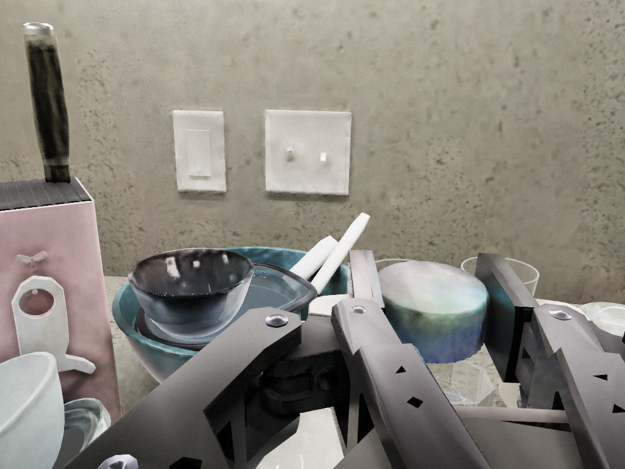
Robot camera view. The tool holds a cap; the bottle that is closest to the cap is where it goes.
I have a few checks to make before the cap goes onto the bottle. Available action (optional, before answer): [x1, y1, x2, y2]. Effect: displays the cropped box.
[290, 239, 520, 469]
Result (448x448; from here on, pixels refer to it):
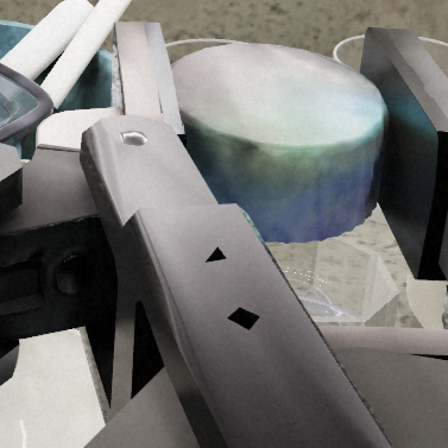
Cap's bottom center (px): (263, 177)
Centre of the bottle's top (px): (307, 270)
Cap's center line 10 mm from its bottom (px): (270, 120)
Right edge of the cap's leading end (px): (378, 196)
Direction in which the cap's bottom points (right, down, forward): [-0.03, 0.92, 0.40]

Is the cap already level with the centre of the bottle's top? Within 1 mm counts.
No
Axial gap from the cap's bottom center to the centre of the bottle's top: 18.6 mm
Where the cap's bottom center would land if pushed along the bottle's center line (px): (253, 281)
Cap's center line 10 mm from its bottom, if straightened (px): (269, 118)

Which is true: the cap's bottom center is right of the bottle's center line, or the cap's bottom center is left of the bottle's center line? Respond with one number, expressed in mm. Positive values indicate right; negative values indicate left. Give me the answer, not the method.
-8.1

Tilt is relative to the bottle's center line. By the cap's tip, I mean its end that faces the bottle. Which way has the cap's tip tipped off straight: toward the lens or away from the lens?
Away from the lens, by 4°.

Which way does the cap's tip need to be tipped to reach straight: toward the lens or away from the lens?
Toward the lens, by 4°.

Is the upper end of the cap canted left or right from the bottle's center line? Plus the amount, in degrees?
1° right

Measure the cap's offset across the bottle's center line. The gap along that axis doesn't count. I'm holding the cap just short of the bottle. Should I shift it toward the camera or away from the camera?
I should shift it away from the camera.

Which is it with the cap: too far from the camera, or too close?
Too close to the camera, 5.5 mm.
